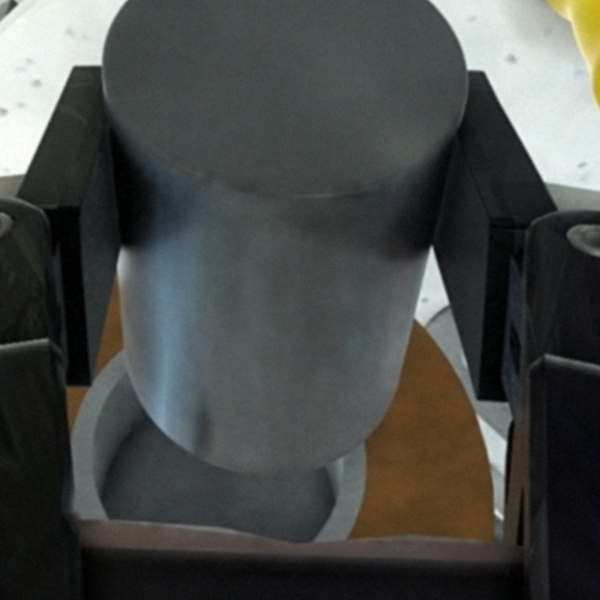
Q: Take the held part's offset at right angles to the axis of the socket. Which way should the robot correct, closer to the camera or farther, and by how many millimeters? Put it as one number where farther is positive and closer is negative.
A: +1 mm
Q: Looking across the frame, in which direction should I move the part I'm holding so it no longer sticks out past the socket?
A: To the left.
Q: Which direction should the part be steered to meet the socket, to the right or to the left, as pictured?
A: It should be steered to the left.
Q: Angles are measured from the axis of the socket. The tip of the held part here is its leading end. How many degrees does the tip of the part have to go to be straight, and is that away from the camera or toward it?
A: 3°, toward the camera
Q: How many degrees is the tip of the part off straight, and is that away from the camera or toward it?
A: 3°, away from the camera
